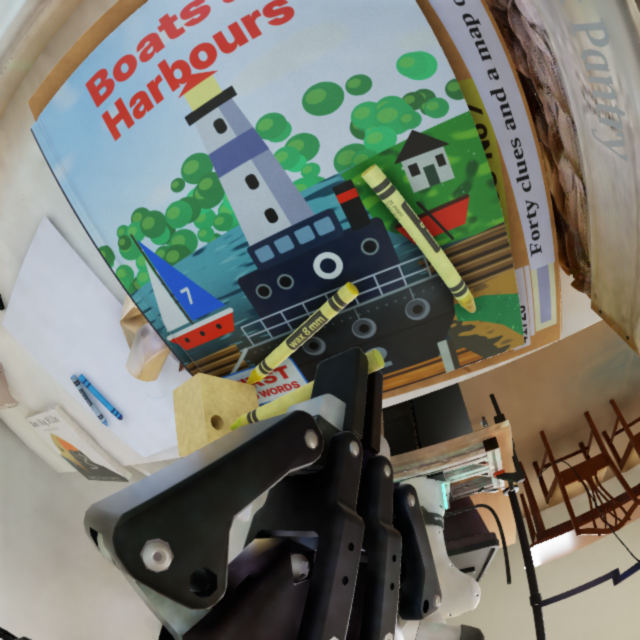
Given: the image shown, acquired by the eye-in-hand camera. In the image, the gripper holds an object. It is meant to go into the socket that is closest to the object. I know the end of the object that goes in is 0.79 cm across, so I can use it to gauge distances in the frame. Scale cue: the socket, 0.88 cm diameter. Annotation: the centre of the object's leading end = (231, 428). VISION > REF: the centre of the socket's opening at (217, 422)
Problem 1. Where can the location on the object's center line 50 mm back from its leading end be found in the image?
(300, 396)
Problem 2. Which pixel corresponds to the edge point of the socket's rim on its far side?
(222, 420)
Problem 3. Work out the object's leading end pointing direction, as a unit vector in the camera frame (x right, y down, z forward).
[-0.78, 0.48, 0.41]
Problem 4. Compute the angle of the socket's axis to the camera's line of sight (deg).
42 degrees
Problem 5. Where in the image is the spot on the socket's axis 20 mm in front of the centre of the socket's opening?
(241, 410)
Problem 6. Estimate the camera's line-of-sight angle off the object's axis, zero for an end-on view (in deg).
43 degrees
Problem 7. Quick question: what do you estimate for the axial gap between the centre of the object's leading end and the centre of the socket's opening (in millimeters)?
2.8 mm
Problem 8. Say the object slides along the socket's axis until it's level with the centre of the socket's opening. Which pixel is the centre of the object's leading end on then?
(228, 430)
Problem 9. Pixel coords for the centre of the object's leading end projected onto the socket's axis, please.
(220, 421)
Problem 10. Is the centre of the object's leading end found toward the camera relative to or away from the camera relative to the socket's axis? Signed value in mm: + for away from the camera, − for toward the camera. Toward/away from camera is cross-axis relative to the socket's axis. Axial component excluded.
5.0
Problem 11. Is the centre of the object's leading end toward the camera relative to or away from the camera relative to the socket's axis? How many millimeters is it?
away, 5.0 mm
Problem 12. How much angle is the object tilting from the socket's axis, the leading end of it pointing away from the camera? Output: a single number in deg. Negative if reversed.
1
